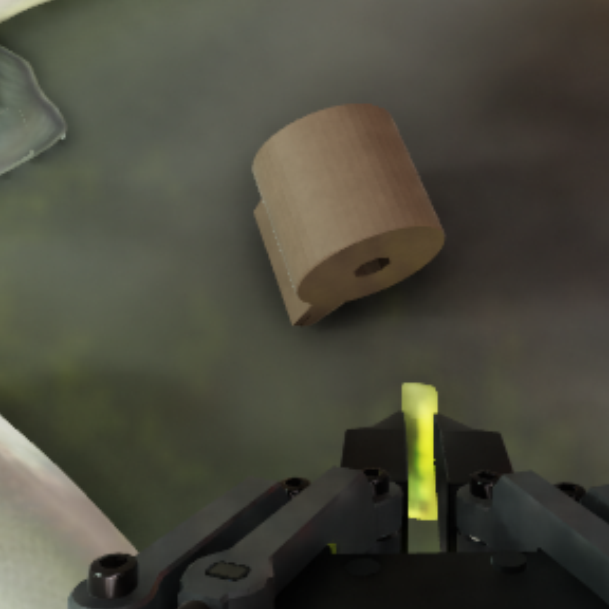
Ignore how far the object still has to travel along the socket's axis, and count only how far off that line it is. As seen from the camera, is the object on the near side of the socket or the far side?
near

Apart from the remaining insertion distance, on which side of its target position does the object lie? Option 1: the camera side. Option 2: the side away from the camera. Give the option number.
1

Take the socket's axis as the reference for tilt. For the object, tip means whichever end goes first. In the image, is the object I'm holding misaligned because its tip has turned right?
Yes

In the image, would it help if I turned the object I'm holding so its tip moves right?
No

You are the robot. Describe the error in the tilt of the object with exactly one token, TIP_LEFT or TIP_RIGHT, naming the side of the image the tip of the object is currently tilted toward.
TIP_RIGHT
